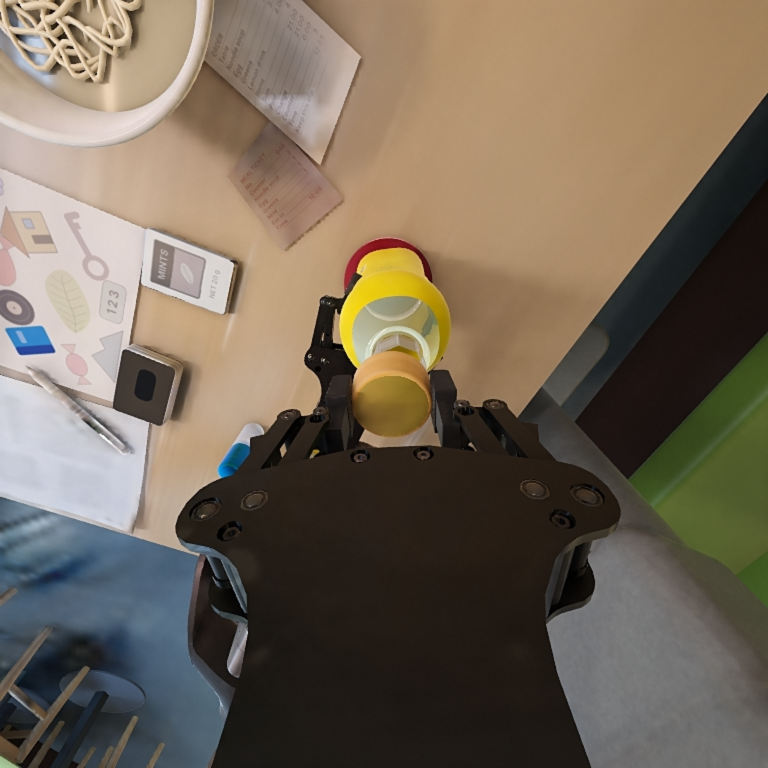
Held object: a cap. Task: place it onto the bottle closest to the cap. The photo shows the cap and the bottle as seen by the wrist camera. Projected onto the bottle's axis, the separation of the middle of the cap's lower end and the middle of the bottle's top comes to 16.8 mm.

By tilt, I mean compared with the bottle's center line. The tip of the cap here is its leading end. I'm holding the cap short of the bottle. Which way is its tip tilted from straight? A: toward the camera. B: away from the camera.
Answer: A
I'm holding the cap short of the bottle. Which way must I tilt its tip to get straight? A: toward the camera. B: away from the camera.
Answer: B
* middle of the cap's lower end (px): (391, 384)
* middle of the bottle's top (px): (398, 369)
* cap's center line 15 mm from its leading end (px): (391, 405)
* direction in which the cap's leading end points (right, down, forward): [0.00, -0.52, 0.86]
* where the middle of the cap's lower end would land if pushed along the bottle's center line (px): (390, 368)
